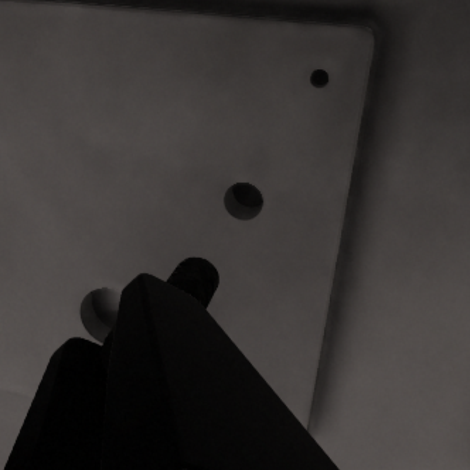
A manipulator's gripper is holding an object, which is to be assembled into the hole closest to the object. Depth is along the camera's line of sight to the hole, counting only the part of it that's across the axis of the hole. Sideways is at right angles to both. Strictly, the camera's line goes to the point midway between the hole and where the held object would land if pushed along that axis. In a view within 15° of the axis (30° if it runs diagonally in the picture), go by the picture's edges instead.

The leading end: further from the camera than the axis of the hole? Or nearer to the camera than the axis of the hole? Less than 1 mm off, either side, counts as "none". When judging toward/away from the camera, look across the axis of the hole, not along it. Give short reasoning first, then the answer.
Leading end at [197, 276], hole at [243, 201]
Gap along the axis ≈ 32.9 mm
Pushed straight in, it lands at [234, 216]
Its miss has a component of 17.8 px further from the camera
Scale that way ≈ 4.02 px/mm
Offset = 17.8 / 4.02 = 4.4 mm
So: Further
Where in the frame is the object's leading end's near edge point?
[208, 259]
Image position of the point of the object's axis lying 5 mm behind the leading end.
[190, 288]
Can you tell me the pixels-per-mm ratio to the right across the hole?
4.4
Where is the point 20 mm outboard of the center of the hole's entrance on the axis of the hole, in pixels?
[224, 232]
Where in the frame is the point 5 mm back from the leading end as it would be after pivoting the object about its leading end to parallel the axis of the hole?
[190, 288]
